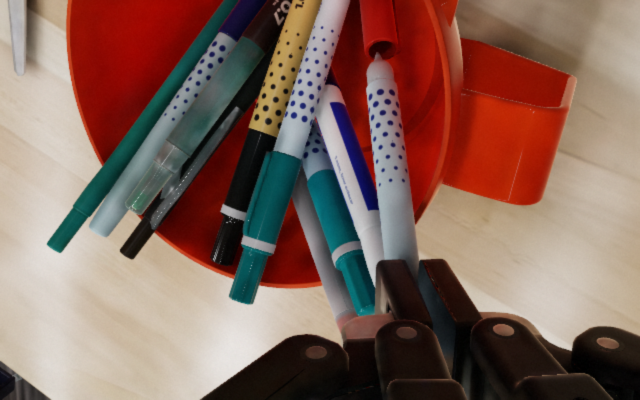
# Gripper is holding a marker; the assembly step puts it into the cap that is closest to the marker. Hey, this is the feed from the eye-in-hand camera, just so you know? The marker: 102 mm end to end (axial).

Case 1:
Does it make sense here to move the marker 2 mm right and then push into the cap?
Yes. It's already straight, so go ahead.
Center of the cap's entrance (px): (382, 50)
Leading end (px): (377, 52)
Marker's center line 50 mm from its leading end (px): (392, 181)
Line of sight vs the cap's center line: 49°
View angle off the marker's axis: 49°
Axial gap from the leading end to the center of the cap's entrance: 1 mm
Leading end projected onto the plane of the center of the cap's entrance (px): (377, 50)
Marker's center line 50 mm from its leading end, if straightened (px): (392, 182)
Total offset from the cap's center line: 2 mm
